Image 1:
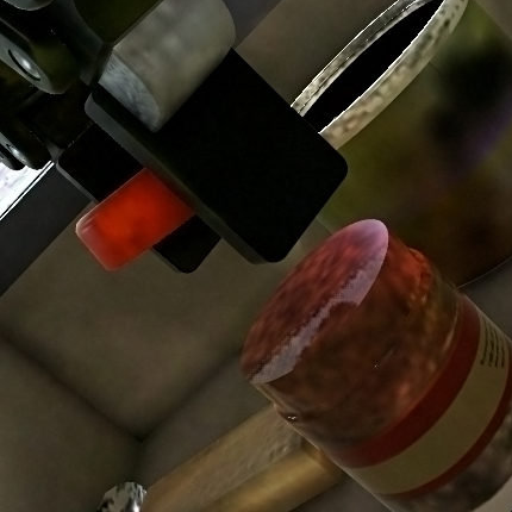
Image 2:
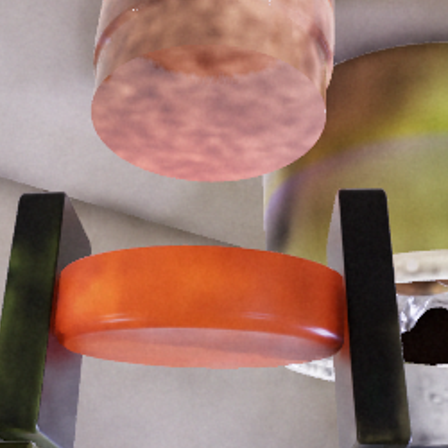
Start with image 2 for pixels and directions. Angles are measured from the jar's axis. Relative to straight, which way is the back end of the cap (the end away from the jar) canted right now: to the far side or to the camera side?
Far side
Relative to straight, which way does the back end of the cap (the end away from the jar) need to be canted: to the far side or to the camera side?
Camera side
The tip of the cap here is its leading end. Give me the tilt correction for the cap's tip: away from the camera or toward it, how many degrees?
Away from the camera, 9°
